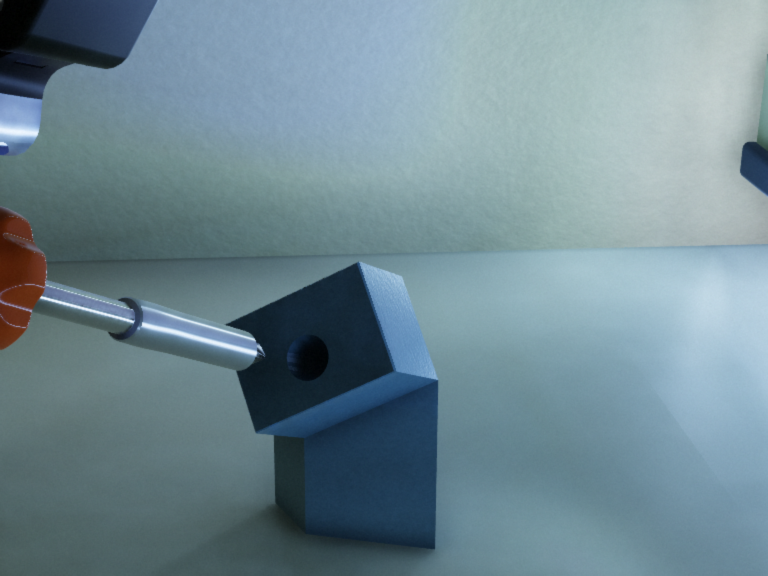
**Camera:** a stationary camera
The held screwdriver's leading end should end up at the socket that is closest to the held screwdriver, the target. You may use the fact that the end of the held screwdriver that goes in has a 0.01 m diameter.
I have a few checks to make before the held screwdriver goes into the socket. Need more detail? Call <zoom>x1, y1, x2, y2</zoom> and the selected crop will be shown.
<zoom>170, 290, 360, 480</zoom>
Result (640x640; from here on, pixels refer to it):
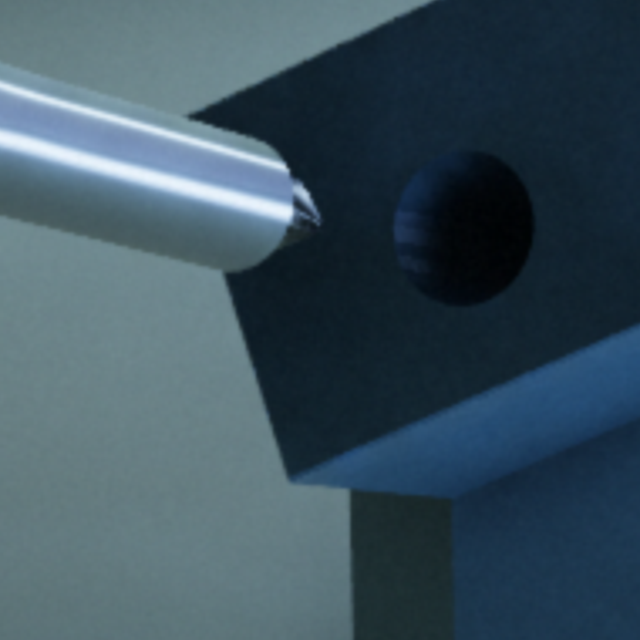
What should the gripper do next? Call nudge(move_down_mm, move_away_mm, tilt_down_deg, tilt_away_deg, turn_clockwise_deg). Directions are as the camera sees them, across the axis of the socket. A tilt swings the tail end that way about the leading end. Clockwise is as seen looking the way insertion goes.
nudge(-2.0, -0.6, 2, -4, 0)
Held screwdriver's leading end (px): [317, 226]
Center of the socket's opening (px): [463, 228]
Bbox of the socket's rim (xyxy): [393, 150, 533, 306]
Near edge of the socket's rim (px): [532, 241]
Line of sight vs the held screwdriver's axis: 33°
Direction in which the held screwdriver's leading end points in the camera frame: [0.46, 0.18, 0.87]
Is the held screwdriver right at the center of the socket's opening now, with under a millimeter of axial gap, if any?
No
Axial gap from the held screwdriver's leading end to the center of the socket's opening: 22.3 mm
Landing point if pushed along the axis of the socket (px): [451, 251]
